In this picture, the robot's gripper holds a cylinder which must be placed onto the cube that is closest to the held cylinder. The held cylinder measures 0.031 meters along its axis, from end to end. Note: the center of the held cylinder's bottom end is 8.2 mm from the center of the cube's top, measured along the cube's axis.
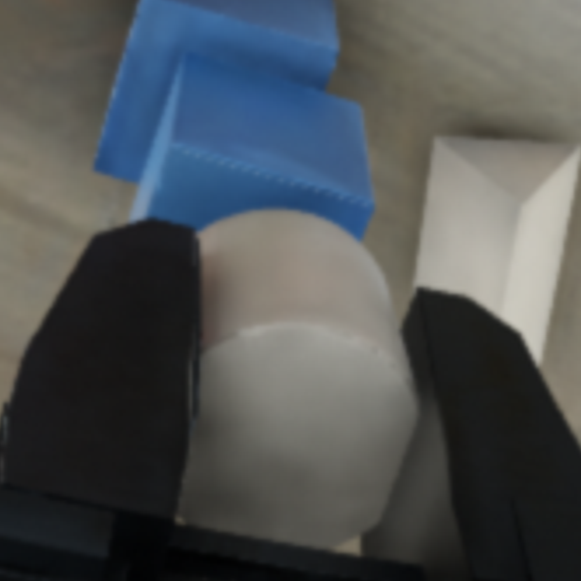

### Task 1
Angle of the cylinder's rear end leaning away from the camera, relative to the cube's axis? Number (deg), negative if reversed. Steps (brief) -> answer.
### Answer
If it were straight, the cylinder would be seen about 34° from end-on
It's seen about 27° from end-on
Its rear end leans 34 - 27 = 7° closer to the camera, so its leading end points farther from the camera
So: -7
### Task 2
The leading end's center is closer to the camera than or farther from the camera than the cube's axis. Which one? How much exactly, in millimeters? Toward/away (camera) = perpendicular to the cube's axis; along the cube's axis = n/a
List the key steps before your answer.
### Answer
Leading end at (271, 315), cube at (239, 266)
Gap along the axis ≈ 8.2 mm
Pushed straight on, it lands at (271, 279)
Its miss has a component of 12.0 px farther from the camera
Scale that way ≈ 6.58 px/mm
Offset = 12.0 / 6.58 = 1.8 mm
So: 1.8 mm farther
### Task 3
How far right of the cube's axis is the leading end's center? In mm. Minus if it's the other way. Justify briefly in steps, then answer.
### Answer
Leading end at (271, 315), cube at (239, 266)
Gap along the axis ≈ 8.2 mm
Pushed straight on, it lands at (271, 279)
Its miss has a component of 32.1 px right
Scale that way ≈ 7.81 px/mm
Offset = 32.1 / 7.81 = 4.1 mm
So: 4.1
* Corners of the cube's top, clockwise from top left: (169, 141), (379, 203), (304, 378), (107, 324)
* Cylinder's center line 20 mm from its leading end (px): (280, 396)
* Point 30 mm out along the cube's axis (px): (234, 411)
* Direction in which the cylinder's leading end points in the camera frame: [-0.08, -0.26, 0.96]
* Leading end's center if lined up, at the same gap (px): (238, 302)
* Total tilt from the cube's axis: 8°
